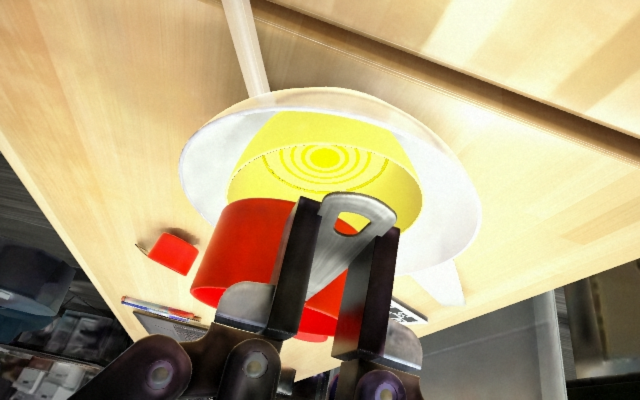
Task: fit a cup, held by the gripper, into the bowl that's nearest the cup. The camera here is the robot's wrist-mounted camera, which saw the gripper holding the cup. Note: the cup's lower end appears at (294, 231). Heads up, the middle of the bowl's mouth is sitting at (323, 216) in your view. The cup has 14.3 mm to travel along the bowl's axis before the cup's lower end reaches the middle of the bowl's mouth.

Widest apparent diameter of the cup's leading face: 146 px
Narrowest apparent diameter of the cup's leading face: 53 px
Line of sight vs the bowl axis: 60 degrees
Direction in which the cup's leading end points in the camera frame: [0.22, -0.87, 0.45]
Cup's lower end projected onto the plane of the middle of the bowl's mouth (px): (299, 211)
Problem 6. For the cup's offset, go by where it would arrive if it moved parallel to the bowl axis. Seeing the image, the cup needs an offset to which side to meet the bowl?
The right
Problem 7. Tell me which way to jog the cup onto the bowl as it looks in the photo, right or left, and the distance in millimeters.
Right, 14.6 millimeters
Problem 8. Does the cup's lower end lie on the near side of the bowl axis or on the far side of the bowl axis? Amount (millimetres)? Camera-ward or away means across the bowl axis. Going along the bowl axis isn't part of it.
0.3 mm to the near side
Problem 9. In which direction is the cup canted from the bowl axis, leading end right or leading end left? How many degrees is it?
1 degree right
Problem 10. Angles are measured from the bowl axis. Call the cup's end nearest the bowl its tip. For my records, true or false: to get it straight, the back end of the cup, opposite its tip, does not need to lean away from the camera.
True
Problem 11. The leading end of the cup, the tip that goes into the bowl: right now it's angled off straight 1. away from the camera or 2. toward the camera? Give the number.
2
